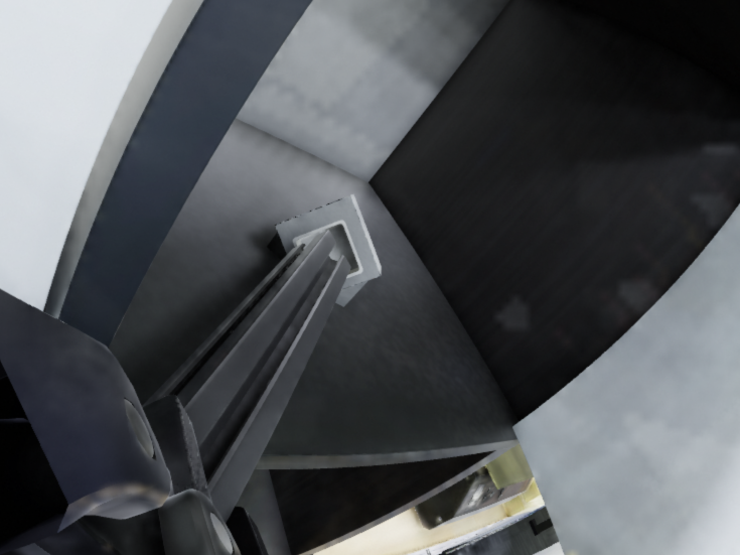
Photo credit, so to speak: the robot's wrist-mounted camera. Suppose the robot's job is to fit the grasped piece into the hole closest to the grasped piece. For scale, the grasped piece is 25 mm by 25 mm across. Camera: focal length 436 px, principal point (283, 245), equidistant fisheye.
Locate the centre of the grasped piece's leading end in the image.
(321, 259)
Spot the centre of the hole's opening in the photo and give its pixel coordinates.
(327, 255)
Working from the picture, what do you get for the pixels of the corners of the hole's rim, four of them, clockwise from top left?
(295, 240), (342, 222), (360, 270), (313, 286)
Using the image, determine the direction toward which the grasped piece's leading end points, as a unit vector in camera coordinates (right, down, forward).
[0.29, -0.28, 0.92]
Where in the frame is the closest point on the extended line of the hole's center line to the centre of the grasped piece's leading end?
(324, 259)
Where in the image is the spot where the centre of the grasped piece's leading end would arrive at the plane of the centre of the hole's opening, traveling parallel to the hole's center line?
(324, 254)
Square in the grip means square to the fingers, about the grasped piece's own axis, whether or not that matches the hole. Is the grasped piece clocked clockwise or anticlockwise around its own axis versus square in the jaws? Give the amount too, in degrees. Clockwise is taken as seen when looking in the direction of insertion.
10.2 deg anticlockwise
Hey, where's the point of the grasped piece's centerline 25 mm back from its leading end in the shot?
(310, 274)
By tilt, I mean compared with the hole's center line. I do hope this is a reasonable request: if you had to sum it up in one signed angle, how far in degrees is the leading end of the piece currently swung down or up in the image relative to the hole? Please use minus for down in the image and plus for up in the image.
+8.4°
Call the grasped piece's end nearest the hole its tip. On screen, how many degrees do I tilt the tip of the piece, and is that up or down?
8.4°, down
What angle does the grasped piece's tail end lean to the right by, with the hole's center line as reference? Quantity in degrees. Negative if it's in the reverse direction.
-4.1
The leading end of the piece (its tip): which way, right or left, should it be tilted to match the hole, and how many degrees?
Left, 4.1°
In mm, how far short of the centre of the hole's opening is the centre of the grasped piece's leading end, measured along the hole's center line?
Unclear from nearly end-on: about 0 to 21 mm. A side view would settle it.
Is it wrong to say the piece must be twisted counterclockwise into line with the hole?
Yes
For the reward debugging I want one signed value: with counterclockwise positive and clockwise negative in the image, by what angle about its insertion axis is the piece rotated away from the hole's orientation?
8.7°
